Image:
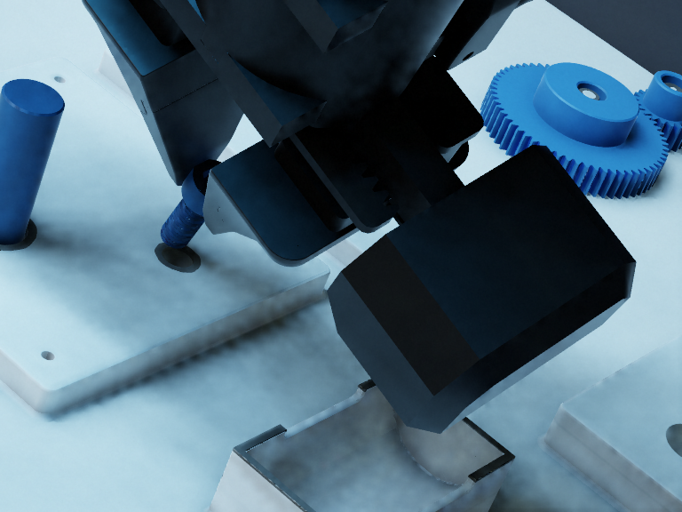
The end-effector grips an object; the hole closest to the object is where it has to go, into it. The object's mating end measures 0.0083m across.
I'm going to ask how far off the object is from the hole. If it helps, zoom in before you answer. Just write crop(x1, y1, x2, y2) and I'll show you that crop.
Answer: crop(110, 120, 260, 270)
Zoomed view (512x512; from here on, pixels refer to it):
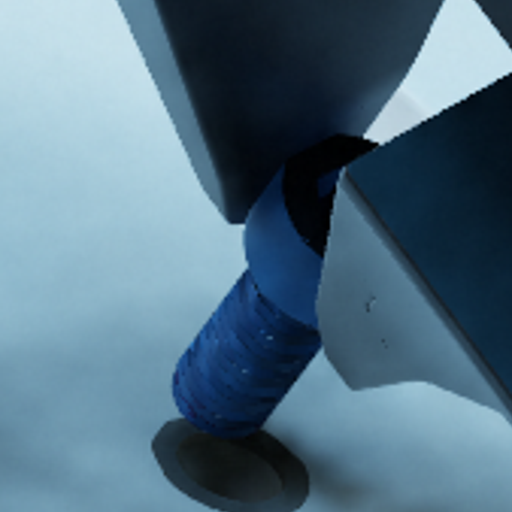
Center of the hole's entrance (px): [231, 466]
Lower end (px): [220, 393]
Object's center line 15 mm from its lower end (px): [293, 294]
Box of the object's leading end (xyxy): [170, 347, 269, 439]
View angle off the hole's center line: 56 degrees
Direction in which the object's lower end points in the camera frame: [-0.43, 0.49, 0.75]
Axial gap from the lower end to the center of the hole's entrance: 3.3 mm
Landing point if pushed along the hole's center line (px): [208, 427]
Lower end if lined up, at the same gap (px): [243, 432]
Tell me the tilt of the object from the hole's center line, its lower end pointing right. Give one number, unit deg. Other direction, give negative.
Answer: -11
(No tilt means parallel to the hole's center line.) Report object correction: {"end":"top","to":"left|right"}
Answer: {"end":"top","to":"left"}
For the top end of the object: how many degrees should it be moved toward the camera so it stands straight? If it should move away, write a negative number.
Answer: -19°
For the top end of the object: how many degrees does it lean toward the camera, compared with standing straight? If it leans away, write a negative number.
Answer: +19°
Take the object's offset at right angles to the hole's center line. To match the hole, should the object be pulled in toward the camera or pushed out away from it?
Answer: Pulled in
